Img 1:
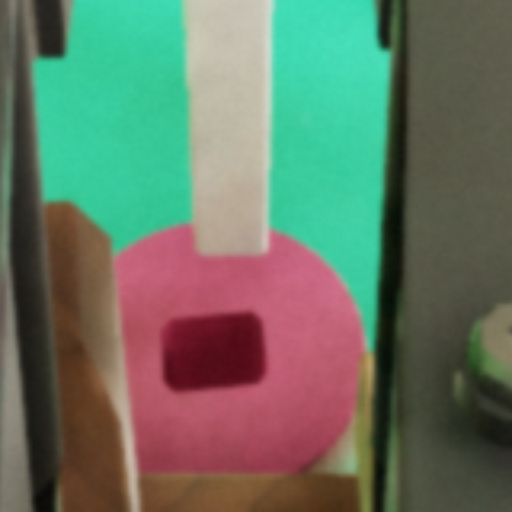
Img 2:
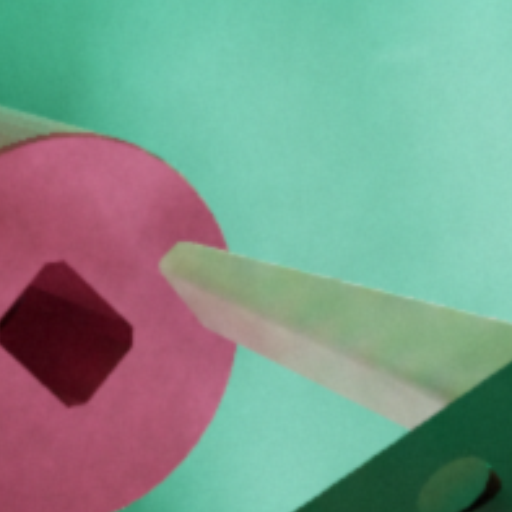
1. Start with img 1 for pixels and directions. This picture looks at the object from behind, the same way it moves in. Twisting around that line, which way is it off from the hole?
Clockwise.
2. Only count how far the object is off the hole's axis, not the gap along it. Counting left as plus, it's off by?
-1.9 mm
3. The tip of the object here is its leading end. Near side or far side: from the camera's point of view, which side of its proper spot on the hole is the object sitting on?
Far side
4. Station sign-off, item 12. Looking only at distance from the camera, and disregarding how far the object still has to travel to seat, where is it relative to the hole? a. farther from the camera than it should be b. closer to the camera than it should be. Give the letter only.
a
